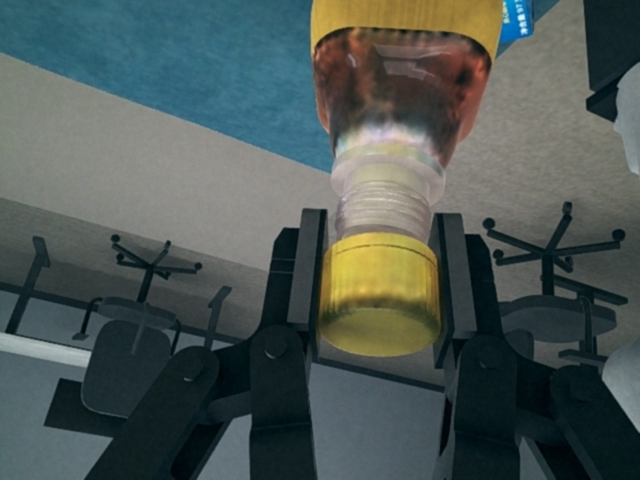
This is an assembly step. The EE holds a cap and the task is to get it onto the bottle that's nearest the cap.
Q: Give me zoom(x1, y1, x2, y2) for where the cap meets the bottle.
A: zoom(280, 190, 490, 400)
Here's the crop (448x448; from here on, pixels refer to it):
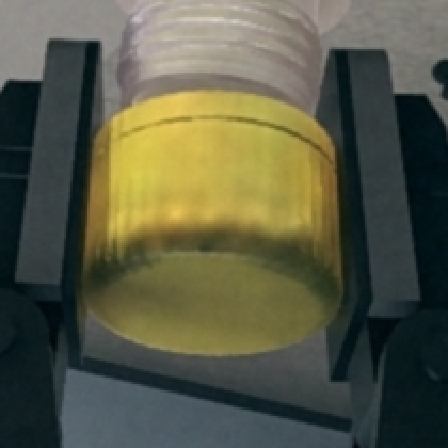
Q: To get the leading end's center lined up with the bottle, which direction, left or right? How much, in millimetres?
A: 0.3 mm left
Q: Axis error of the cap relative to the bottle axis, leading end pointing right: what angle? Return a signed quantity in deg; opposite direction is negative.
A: -5
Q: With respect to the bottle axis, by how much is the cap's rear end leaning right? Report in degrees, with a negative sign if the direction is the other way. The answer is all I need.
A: 5
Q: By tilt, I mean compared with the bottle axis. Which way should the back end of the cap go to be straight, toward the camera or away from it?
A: Away from the camera, by 9°.
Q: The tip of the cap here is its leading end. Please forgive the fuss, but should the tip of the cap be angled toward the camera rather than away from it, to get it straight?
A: Yes
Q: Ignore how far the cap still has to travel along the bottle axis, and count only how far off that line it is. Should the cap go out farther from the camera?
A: Yes
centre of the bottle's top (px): (213, 115)
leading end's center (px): (211, 155)
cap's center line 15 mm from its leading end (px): (210, 262)
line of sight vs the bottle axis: 66°
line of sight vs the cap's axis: 59°
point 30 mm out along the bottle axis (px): (187, 340)
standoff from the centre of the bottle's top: 6.4 mm
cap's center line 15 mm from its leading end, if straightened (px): (198, 268)
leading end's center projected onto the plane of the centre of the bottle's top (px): (216, 110)
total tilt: 10°
